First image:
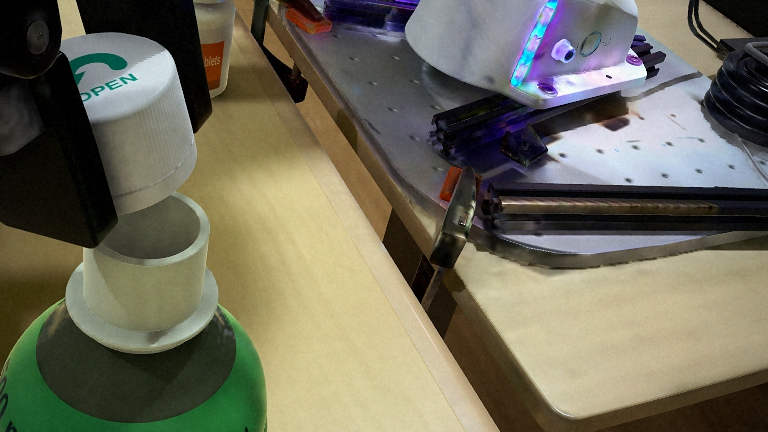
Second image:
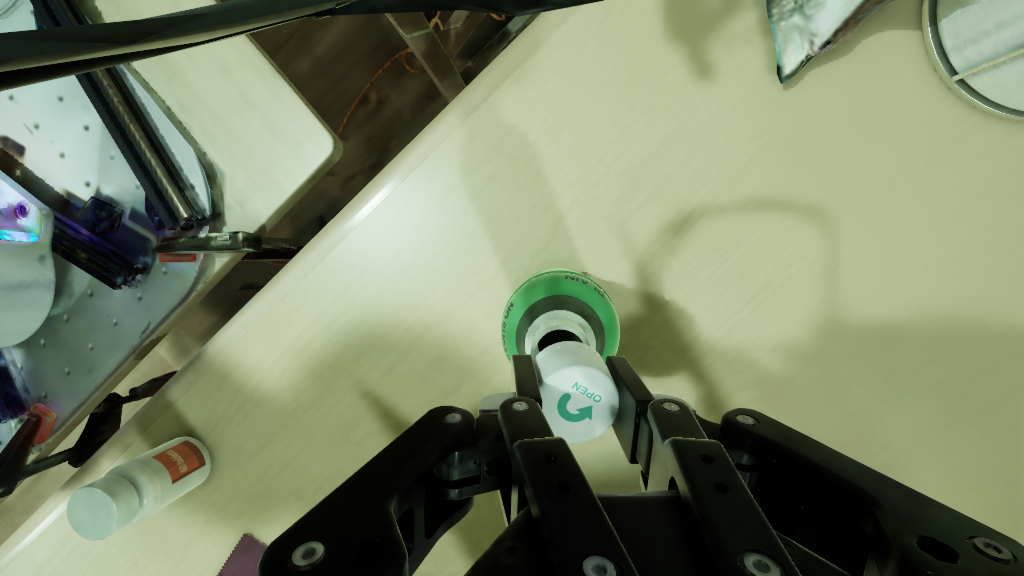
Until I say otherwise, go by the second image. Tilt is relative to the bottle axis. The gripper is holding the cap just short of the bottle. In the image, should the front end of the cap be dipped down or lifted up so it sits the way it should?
down

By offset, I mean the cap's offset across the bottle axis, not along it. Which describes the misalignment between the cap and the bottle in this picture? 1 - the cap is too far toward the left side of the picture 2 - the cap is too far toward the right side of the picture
2

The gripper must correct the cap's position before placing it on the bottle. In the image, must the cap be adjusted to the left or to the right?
To the left

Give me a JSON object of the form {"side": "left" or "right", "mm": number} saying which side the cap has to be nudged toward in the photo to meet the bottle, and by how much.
{"side": "left", "mm": 2.3}

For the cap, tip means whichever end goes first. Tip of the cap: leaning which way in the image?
Left

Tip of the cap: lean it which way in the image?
Right

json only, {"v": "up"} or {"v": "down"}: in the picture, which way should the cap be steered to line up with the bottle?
{"v": "up"}

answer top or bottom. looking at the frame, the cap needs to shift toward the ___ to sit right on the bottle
top
